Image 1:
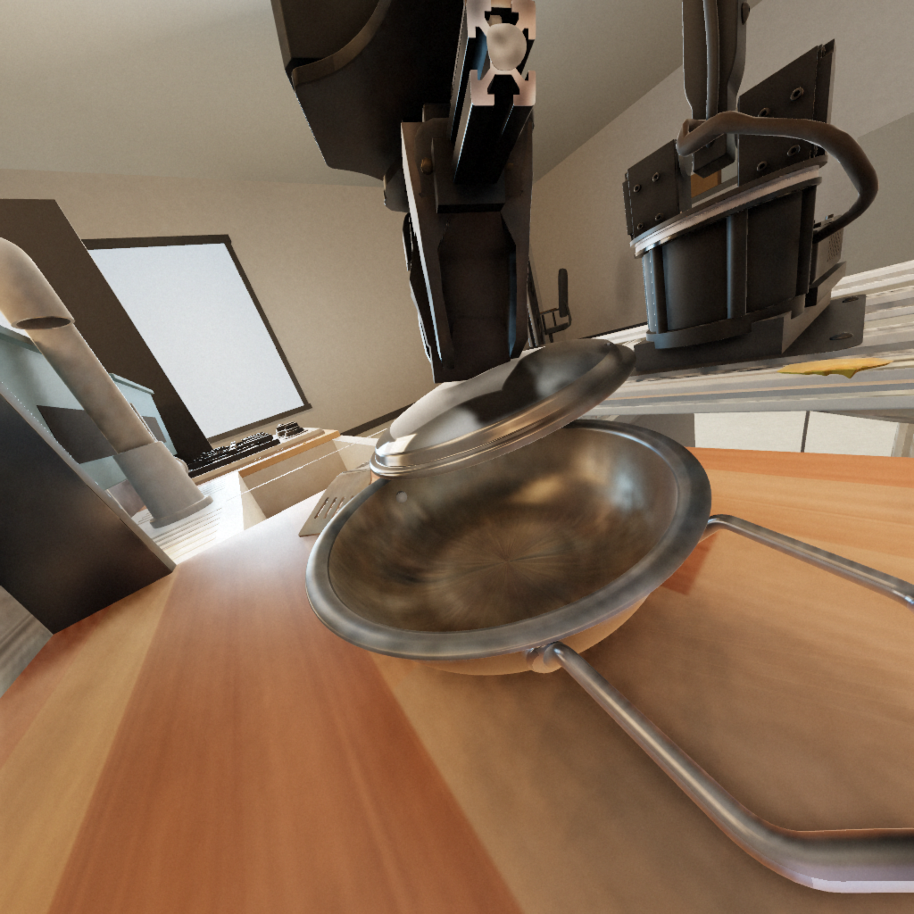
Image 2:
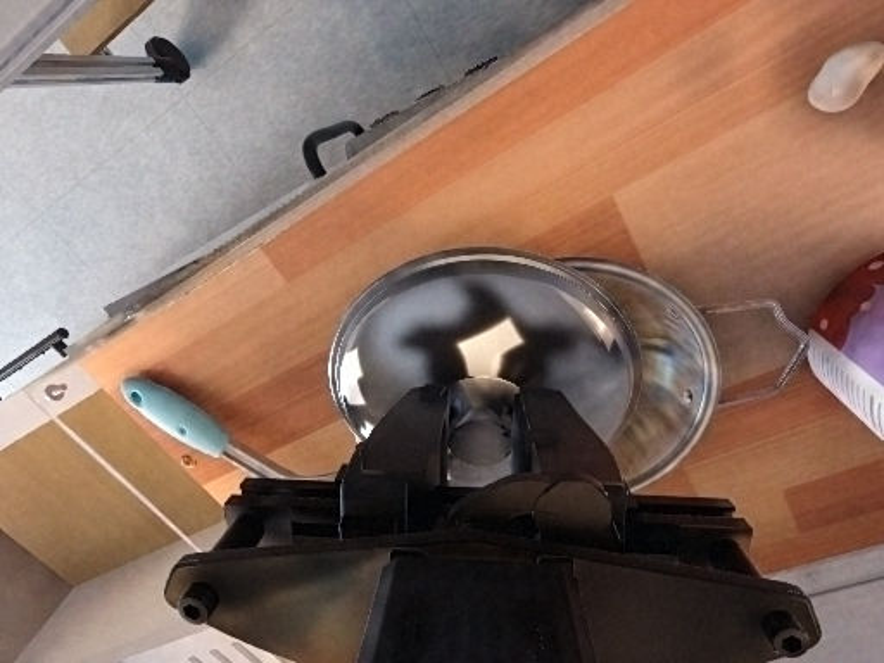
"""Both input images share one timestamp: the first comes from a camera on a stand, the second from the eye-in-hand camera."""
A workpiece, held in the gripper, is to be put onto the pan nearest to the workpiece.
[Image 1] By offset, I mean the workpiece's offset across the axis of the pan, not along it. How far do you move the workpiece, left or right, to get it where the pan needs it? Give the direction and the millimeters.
8.6 mm left

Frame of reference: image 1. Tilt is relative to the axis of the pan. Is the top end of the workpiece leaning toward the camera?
Yes

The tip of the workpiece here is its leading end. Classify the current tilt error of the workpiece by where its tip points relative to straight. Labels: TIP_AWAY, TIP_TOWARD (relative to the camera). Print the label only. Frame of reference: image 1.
TIP_AWAY

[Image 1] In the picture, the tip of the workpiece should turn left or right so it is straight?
left

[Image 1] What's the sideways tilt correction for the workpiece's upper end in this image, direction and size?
Right, 7°

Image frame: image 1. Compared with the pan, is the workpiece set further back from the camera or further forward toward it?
Further back
